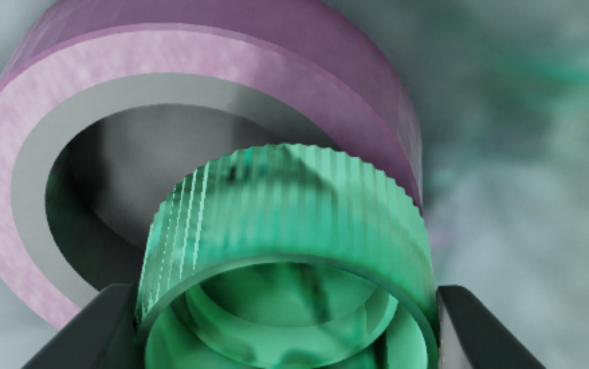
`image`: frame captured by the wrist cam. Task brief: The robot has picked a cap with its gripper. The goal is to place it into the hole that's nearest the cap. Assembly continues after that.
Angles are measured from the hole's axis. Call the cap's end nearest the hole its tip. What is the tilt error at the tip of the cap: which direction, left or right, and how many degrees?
Left, 5°
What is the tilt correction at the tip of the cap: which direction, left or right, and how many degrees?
Right, 5°
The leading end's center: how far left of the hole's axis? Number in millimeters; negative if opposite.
-12
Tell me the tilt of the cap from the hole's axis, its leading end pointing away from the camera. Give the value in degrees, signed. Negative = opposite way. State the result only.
1
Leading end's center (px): (289, 248)
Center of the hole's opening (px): (190, 223)
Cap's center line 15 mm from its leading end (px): (286, 351)
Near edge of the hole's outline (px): (209, 107)
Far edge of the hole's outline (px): (173, 323)
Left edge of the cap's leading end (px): (149, 229)
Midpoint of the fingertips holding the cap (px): (287, 331)
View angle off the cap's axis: 43°
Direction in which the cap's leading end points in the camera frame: [-0.01, -0.53, 0.85]
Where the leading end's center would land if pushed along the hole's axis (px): (291, 232)
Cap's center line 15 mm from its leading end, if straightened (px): (274, 351)
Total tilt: 5°
